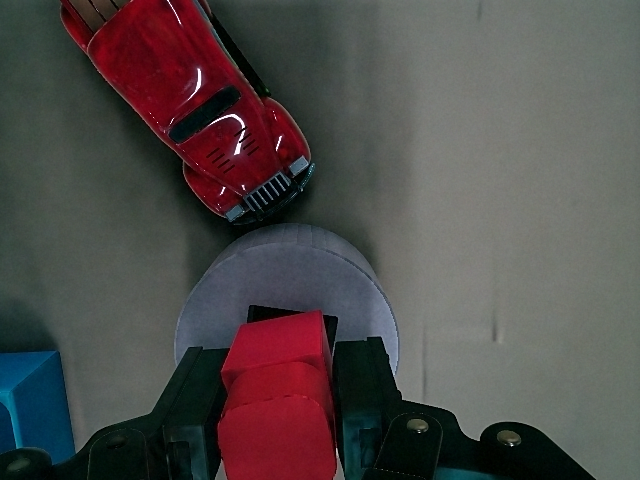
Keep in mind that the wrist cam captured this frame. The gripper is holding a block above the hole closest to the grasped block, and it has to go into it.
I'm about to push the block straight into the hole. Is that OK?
No. Turn the block 20° clockwise, as seen from its tail end. Then guide it straight in.

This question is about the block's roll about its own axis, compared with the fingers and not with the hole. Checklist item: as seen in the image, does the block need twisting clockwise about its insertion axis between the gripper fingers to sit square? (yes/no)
Yes

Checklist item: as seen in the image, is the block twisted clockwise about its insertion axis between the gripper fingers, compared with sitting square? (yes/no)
No
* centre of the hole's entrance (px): (287, 353)
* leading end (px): (288, 356)
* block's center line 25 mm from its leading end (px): (284, 388)
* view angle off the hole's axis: 25°
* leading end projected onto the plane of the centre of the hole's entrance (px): (289, 353)
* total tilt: 2°
